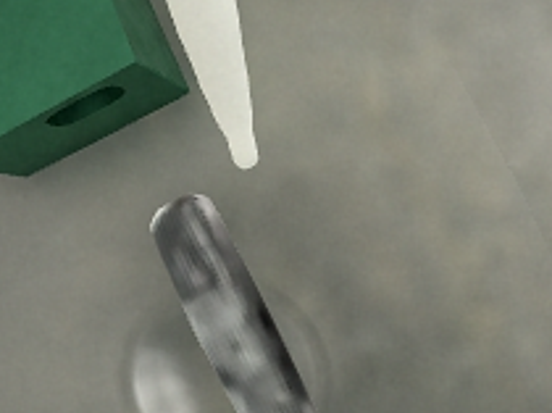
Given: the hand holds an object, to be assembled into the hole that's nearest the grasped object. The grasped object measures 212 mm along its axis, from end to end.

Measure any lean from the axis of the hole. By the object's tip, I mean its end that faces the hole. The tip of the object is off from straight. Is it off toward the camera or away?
away

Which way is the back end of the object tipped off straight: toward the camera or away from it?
The back end is tipped toward the camera.

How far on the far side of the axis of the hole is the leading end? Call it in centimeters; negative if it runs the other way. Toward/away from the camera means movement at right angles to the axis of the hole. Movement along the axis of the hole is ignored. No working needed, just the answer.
-0.38

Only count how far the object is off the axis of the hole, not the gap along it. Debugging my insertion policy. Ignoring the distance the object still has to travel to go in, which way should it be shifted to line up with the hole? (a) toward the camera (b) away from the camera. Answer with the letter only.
b

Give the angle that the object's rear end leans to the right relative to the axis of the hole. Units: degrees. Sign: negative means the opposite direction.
2
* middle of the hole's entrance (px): [85, 106]
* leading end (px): [174, 202]
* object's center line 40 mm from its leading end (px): [252, 363]

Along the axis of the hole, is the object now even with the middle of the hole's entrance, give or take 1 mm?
no
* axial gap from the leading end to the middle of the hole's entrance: 3.07 cm
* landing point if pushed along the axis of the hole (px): [126, 85]
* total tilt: 7 deg
